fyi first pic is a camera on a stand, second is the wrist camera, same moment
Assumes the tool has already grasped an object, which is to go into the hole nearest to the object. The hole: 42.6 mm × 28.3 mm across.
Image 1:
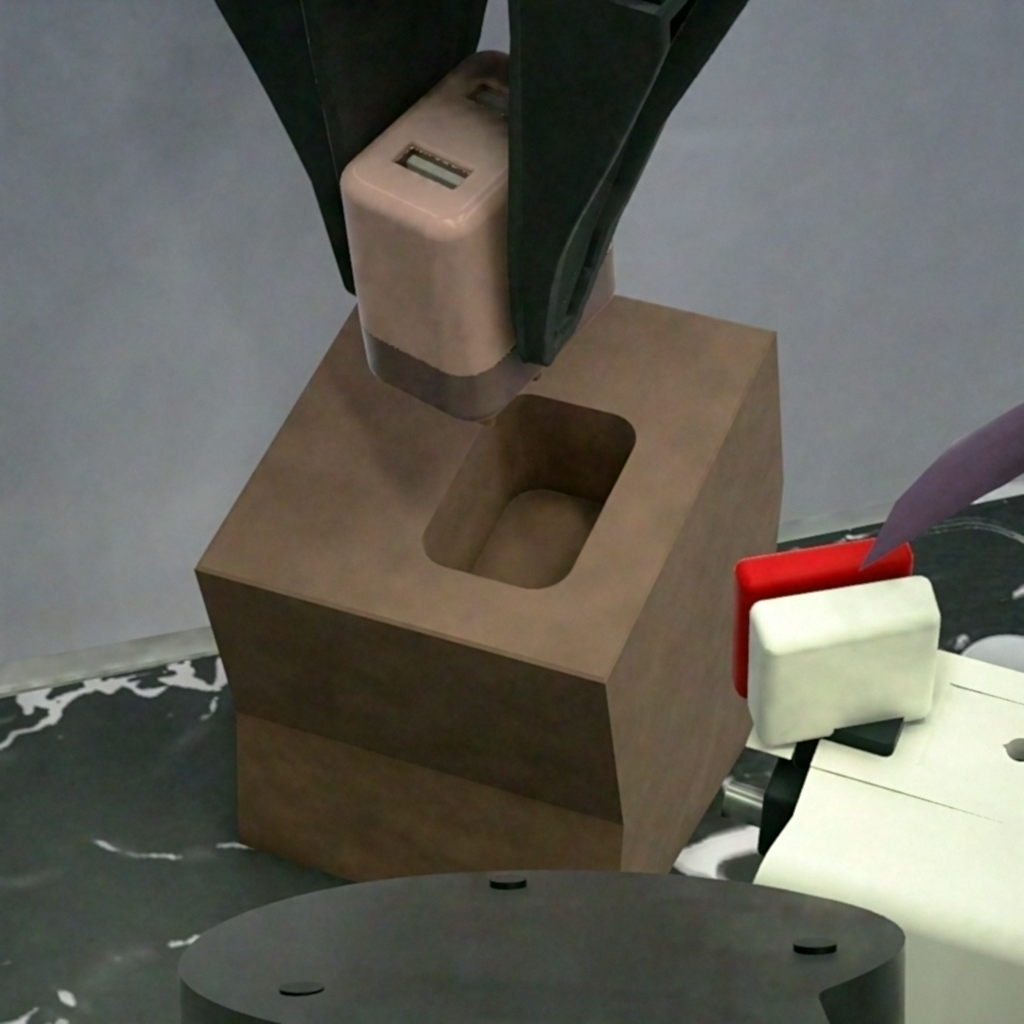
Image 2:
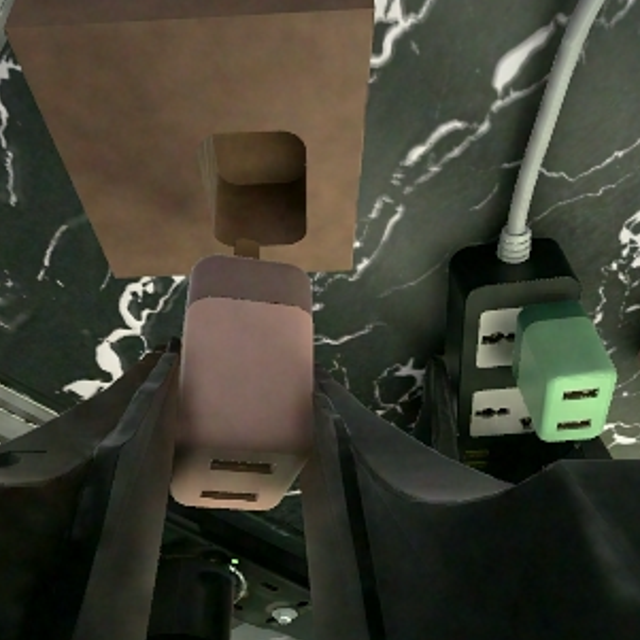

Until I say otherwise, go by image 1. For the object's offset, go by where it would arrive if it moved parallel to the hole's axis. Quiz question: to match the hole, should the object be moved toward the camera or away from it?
Toward it
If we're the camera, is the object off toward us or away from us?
away from us
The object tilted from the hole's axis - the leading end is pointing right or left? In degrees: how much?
1° left
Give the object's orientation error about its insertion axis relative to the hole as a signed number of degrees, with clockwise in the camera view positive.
15°
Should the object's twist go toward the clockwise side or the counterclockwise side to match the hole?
counterclockwise
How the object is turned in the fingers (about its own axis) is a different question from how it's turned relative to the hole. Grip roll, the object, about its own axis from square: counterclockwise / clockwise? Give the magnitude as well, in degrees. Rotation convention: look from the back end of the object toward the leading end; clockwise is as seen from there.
9° clockwise
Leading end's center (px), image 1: [503, 398]
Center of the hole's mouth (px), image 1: [530, 488]
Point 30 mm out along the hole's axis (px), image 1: [513, 374]
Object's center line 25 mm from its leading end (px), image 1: [489, 295]
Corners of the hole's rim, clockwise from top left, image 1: [504, 386], [647, 421], [557, 597], [409, 557]
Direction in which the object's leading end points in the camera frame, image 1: [0.09, 0.65, 0.75]
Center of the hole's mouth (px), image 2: [256, 195]
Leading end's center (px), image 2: [243, 257]
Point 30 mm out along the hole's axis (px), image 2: [253, 281]
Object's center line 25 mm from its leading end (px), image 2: [240, 337]
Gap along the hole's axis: 22.5 mm
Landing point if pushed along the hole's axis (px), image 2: [245, 194]
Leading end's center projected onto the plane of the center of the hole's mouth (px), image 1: [516, 483]
